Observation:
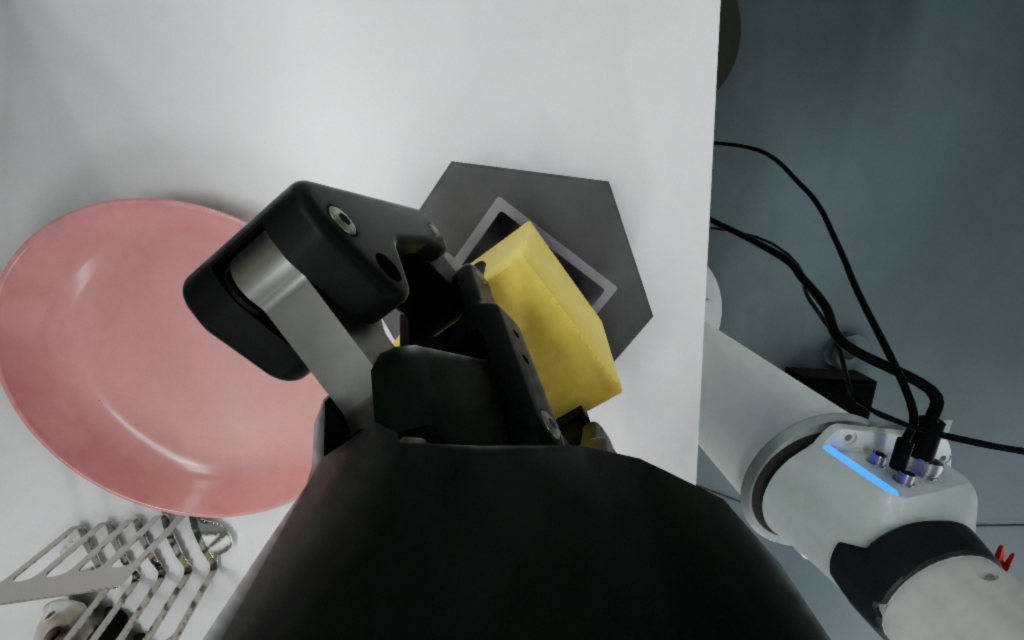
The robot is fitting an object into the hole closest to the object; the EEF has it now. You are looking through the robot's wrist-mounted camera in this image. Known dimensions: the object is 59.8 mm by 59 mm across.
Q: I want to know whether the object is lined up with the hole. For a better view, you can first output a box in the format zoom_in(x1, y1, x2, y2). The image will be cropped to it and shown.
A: zoom_in(380, 150, 680, 450)
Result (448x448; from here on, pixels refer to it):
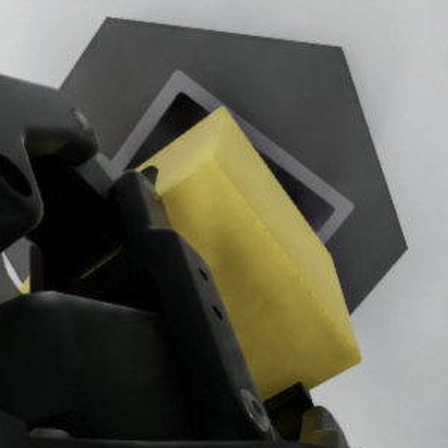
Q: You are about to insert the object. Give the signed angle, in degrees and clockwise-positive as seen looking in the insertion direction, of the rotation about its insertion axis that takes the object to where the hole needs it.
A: -16°
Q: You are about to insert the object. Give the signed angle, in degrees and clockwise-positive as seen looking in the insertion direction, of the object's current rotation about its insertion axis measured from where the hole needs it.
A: +16°
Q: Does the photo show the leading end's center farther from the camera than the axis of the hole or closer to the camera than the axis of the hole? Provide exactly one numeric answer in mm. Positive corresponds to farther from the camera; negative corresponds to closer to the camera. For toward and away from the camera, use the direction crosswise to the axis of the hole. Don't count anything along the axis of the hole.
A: -0.7
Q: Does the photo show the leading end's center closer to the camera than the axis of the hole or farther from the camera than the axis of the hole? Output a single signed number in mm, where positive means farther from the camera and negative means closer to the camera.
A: -0.7
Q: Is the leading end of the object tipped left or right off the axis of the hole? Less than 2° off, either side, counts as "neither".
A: Right
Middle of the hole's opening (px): [202, 229]
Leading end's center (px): [203, 235]
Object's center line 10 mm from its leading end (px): [201, 246]
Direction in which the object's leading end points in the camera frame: [0.07, -0.39, 0.92]
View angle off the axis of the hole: 17°
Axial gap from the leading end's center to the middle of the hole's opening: 7.8 mm
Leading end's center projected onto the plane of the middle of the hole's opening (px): [201, 228]
